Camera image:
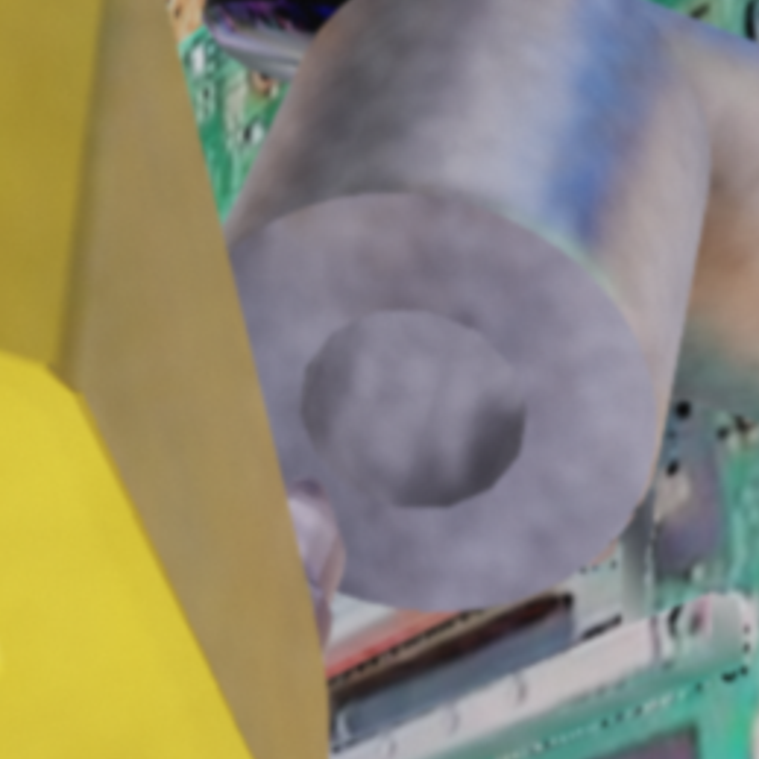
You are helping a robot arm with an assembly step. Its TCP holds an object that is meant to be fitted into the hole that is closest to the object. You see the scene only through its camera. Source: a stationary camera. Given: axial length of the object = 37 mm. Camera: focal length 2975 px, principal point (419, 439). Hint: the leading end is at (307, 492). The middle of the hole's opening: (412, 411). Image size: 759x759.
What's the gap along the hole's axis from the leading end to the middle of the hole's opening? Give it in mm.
6.8 mm
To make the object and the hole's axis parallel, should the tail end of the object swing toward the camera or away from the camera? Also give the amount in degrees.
away, 1°
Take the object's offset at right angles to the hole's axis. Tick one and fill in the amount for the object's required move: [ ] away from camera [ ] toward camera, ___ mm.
Toward camera, 2.2 mm
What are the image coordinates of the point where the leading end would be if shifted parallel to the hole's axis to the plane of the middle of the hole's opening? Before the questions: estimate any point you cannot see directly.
(333, 421)
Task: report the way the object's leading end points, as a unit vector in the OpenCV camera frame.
[0.16, -0.51, 0.84]
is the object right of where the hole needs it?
no
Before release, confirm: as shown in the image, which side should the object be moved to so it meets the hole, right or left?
Right
